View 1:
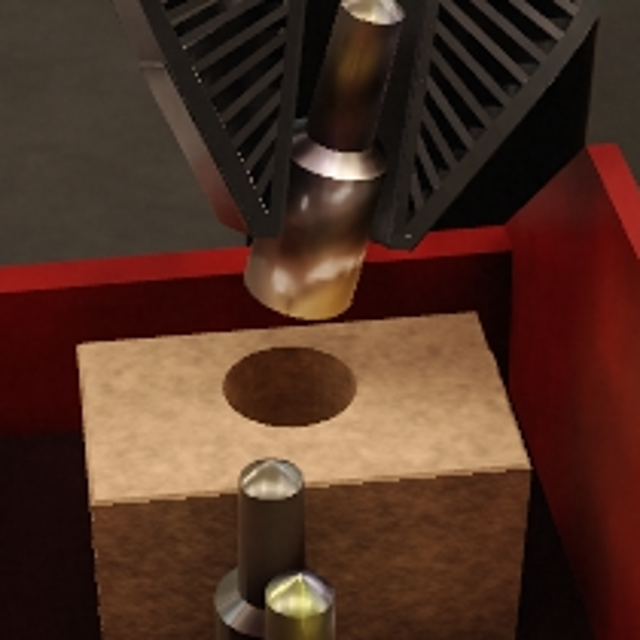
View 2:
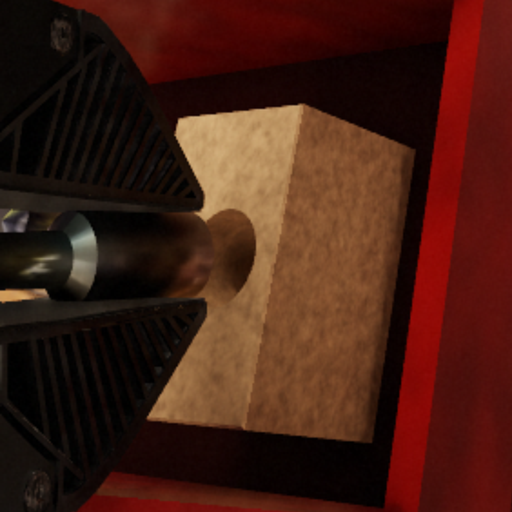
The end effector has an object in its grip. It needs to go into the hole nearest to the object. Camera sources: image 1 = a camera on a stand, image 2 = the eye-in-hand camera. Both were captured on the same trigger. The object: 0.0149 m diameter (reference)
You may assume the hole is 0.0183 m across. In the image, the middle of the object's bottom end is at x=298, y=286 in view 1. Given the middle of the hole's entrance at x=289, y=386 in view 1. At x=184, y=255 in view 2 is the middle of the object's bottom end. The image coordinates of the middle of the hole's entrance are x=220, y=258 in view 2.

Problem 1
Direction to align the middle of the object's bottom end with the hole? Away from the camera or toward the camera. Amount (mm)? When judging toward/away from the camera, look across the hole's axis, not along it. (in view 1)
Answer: Toward, 6.1 mm

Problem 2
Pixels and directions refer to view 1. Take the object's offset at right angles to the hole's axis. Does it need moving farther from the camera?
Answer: No.

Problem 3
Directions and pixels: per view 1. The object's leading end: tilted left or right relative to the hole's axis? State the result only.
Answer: Left

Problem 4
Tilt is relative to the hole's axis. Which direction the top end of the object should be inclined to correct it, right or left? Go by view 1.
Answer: It should be inclined to the left.
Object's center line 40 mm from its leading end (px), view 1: x=369, y=19
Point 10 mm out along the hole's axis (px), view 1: x=289, y=326
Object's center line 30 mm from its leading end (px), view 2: x=17, y=260
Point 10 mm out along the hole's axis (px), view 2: x=175, y=247
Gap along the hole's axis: 12.3 mm
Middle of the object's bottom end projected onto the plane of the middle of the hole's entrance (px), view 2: x=240, y=268
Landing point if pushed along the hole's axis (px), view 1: x=298, y=359
